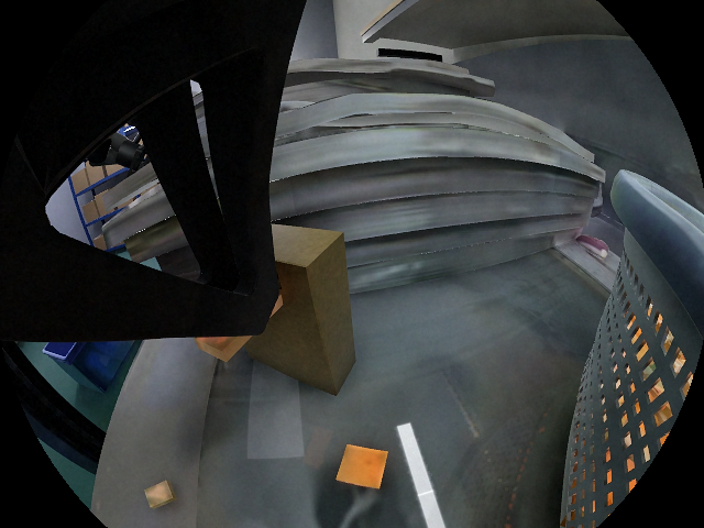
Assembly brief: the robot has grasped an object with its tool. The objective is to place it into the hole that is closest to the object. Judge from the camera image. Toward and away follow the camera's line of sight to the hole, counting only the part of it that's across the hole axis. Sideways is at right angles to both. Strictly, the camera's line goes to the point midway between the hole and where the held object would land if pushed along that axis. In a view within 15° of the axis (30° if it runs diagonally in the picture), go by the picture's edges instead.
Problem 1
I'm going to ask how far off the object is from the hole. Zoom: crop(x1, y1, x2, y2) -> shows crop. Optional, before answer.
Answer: crop(190, 240, 340, 390)
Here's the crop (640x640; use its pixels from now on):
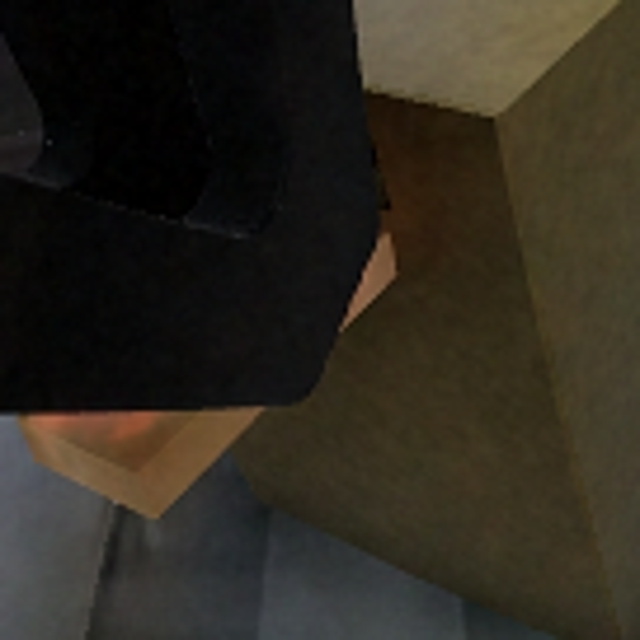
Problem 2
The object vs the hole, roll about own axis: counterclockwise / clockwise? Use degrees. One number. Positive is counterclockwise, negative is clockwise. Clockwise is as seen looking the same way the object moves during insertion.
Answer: 0
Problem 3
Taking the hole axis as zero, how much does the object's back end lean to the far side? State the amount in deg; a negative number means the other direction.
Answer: -11
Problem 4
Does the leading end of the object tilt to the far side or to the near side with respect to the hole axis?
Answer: far side
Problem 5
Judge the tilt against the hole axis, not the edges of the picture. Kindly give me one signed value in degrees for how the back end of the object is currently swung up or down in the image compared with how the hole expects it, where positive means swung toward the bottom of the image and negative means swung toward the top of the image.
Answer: -2°
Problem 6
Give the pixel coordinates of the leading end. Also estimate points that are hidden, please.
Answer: (332, 241)
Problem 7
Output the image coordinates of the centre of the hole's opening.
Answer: (306, 151)
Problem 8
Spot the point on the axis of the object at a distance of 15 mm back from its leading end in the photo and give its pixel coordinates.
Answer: (211, 348)
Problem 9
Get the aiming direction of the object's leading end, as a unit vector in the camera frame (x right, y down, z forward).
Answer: [0.31, -0.39, 0.87]
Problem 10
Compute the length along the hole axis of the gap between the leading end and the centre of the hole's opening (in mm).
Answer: 2.2 mm
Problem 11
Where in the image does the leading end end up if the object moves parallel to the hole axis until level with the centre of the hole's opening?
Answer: (349, 224)
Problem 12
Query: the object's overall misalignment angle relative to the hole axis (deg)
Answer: 11°
